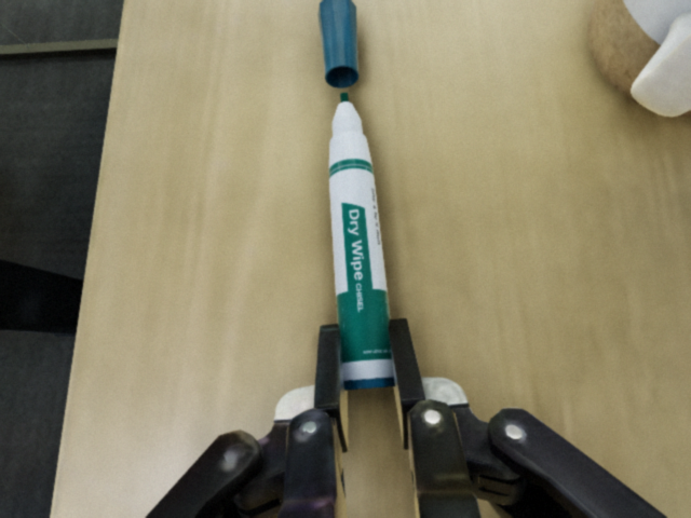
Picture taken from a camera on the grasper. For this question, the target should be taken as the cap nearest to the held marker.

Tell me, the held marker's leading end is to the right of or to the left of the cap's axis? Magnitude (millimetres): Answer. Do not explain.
Right, 0.4 mm
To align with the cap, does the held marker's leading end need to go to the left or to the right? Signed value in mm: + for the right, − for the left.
-0.4
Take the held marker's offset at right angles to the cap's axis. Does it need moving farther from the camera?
No.
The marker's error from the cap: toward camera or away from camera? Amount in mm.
Away from camera, 2.1 mm.
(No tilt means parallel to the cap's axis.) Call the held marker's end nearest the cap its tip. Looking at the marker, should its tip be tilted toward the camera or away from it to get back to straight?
toward
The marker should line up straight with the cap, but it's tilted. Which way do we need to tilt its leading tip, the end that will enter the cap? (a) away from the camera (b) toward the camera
b
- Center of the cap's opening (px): (341, 77)
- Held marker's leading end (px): (344, 93)
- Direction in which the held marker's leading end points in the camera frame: [-0.07, -0.95, 0.30]
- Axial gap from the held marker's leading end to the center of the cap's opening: 6.2 mm
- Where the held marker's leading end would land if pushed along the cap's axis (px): (343, 80)
